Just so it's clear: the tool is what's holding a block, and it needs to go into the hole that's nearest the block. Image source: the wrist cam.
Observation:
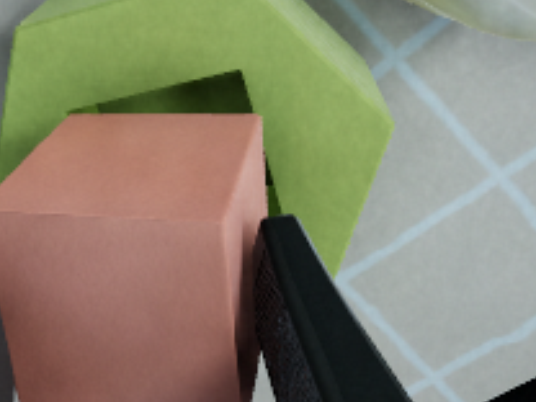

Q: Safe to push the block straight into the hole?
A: Not yet. Tilt the block's rear end 8° right, pivoting on its leading end. Twist it 11° counterclockwise, as seen from its rear end. Then slide it straight in.

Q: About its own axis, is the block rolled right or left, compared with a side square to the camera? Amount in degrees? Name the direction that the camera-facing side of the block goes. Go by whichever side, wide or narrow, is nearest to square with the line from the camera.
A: Left, 29°
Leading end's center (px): [171, 201]
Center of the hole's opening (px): [176, 173]
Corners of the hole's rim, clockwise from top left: [61, 112], [240, 67], [288, 234], [119, 266]
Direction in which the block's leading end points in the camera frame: [0.28, -0.35, 0.89]
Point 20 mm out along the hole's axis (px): [164, 228]
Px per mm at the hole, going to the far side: 4.5
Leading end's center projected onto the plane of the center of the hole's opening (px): [177, 174]
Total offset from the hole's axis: 0.04 cm
